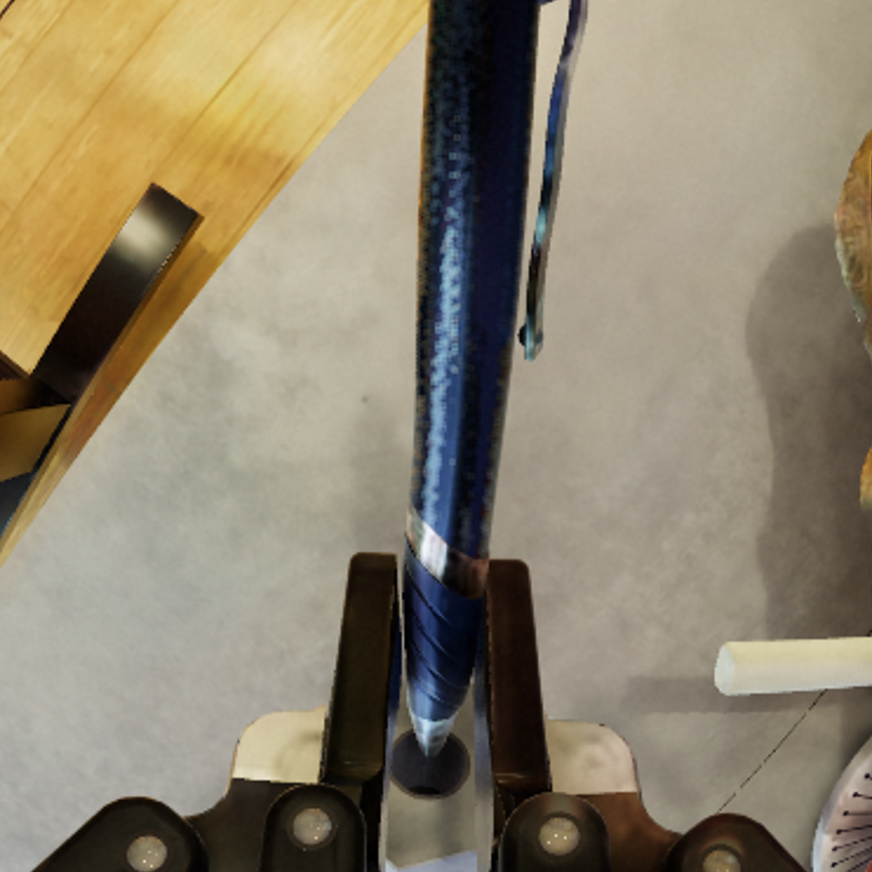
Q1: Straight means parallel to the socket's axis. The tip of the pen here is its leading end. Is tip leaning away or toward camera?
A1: toward
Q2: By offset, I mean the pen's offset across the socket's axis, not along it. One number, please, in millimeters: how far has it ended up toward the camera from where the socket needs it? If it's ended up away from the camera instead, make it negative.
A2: -2 mm
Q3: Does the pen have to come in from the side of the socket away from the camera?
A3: Yes
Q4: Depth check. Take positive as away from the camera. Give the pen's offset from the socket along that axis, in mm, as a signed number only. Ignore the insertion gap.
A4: +2
